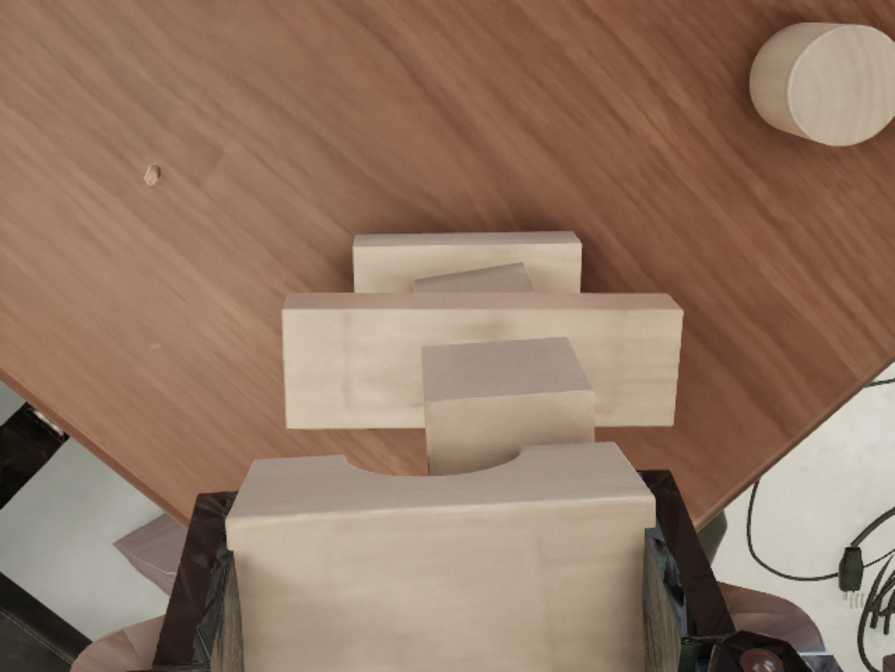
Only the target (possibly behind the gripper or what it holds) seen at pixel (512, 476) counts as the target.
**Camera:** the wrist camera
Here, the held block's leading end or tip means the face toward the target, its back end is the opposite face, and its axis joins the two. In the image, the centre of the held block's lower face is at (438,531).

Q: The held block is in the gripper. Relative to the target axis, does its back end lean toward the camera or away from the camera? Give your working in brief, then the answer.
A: If it were straight, the held block would be seen about 29° from end-on
It's seen about 22° from end-on
Its back end leans 29 - 22 = 7° toward the camera, so its leading end points away from the camera
Answer: Toward
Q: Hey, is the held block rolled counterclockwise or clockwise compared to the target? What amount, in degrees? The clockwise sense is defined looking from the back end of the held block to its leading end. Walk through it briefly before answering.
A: Across its leading end, its midline runs from (258,541) to (616,521)
Matched to the target, that would run from (259,545) to (616,517)
So it's rolled about 1° clockwise
Answer: Clockwise, 1 degree
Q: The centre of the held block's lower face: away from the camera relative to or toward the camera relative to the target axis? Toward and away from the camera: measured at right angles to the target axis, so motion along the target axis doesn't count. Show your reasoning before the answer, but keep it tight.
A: Leading end at (438,531), target at (512,476)
Gap along the axis ≈ 4.3 mm
Pushed straight on, it lands at (437,519)
Its miss has a component of 31.0 px away from the camera
Scale that way ≈ 5.2 px/mm
Offset = 31.0 / 5.2 = 6.0 mm
Answer: Away
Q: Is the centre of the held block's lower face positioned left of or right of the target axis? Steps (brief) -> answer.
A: Leading end at (438,531), target at (512,476)
Gap along the axis ≈ 4.3 mm
Pushed straight on, it lands at (437,519)
Its miss has a component of 80.3 px left
Scale that way ≈ 5.77 px/mm
Offset = 80.3 / 5.77 = 13.9 mm
Answer: Left
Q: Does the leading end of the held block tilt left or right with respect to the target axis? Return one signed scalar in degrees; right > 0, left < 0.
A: -1
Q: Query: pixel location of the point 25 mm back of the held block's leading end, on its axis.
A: (444,594)
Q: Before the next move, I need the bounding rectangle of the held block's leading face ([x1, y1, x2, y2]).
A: [252, 439, 617, 621]
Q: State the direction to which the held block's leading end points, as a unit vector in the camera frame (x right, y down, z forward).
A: [-0.04, -0.19, 0.98]
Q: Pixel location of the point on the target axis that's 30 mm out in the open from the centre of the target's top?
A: (533,568)
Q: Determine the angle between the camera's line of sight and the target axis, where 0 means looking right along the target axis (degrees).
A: 27 degrees
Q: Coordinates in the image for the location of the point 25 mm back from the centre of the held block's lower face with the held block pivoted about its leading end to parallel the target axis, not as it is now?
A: (444,614)
